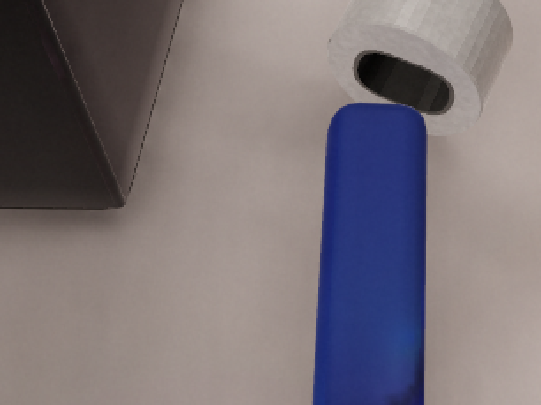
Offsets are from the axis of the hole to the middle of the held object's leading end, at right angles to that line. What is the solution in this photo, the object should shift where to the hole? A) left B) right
B
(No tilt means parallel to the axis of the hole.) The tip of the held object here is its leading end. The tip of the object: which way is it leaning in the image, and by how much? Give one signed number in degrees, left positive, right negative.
21°
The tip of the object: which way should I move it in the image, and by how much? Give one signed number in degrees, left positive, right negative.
-21°
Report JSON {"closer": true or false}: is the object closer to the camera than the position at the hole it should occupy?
{"closer": true}
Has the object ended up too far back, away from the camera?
No
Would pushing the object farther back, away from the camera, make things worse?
No
